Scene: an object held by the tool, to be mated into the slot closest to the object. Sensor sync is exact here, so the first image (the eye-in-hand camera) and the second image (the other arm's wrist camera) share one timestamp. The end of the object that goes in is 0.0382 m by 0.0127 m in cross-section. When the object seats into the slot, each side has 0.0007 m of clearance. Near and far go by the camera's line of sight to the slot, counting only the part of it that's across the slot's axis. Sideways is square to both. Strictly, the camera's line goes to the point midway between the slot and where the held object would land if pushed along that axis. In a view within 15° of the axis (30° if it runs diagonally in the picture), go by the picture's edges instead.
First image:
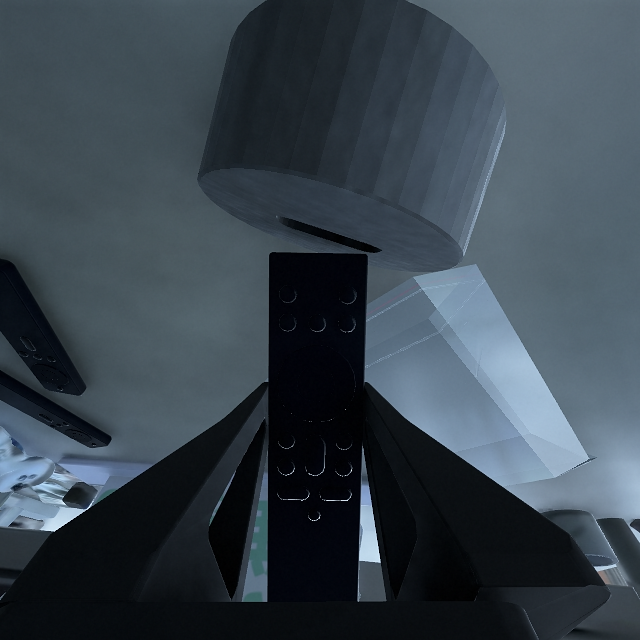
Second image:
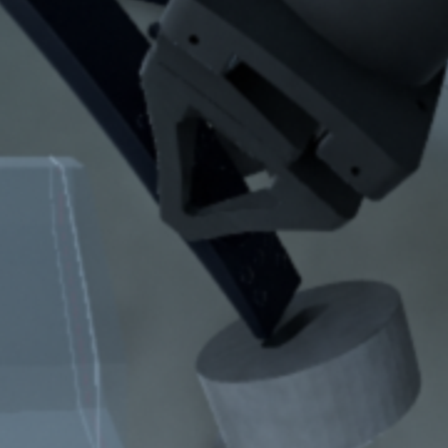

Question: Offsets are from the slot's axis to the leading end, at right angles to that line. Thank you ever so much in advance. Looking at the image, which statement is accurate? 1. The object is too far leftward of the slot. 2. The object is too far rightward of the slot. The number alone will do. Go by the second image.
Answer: 1

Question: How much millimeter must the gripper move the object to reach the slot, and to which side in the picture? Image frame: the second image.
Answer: 5 mm to the right

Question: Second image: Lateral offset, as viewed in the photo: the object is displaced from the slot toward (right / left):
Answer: Left

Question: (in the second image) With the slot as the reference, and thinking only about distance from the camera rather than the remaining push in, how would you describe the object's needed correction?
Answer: Closer to the camera

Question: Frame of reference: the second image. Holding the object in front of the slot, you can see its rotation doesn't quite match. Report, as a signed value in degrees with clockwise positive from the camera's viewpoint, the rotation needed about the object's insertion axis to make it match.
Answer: +6 degrees

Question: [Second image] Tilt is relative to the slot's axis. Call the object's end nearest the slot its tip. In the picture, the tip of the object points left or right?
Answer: right

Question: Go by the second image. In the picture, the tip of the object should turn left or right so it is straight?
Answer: left

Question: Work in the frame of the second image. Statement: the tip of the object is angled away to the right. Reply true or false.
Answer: true

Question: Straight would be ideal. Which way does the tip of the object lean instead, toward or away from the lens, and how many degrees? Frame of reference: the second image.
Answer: Away from the lens, 12°

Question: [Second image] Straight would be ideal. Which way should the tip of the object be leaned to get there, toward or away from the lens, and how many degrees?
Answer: Toward the lens, 12°

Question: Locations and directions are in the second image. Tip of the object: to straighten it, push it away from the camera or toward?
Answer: Toward
